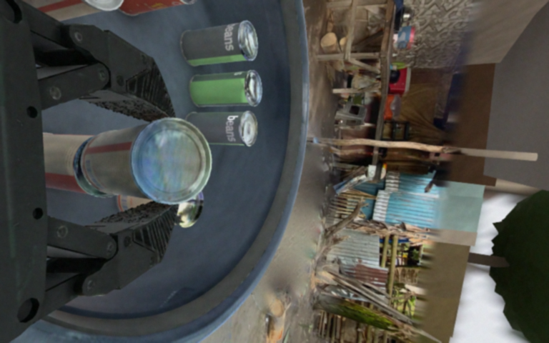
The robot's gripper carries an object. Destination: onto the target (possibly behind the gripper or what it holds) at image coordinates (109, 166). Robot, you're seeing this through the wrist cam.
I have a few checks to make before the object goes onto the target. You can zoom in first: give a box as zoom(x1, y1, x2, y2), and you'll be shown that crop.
zoom(40, 70, 250, 280)
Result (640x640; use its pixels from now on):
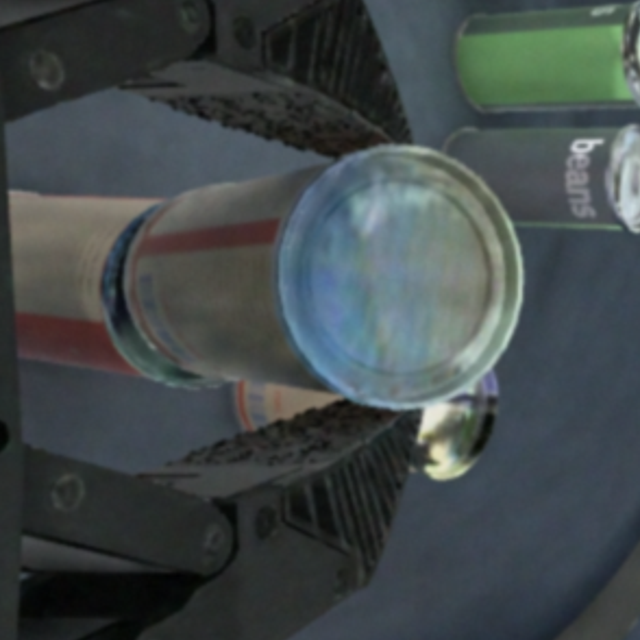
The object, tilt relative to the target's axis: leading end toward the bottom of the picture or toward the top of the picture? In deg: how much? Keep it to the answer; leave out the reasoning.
Down, 2°
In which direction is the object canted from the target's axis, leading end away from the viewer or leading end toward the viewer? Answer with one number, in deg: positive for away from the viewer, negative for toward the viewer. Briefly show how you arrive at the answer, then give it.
Leading end at [238, 282]
50 mm back along its center line: [325, 279]
If it were straight, that would be at [383, 294]
The difference has a component of 51.6 px toward the viewer
At about 3.42 px/mm, that's 51.6 / 3.42 = 15.1 mm
Its rear end leans asin(15.1 / 50) = 18° that way, so its leading end points away from the viewer
So: 18
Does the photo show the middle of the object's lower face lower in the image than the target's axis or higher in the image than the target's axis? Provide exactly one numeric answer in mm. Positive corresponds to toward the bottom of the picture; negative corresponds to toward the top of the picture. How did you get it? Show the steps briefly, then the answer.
Leading end at [238, 282], target at [210, 292]
Gap along the axis ≈ 9.9 mm
Pushed straight on, it lands at [212, 280]
Its miss has a component of 12.8 px toward the top of the picture
Scale that way ≈ 3.78 px/mm
Offset = 12.8 / 3.78 = 3.4 mm
So: -3.4
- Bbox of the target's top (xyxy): [108, 196, 292, 387]
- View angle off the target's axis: 36°
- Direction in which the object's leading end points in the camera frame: [-0.76, -0.01, 0.65]
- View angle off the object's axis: 20°
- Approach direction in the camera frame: [-0.91, -0.07, 0.40]
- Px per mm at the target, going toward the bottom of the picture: 3.8
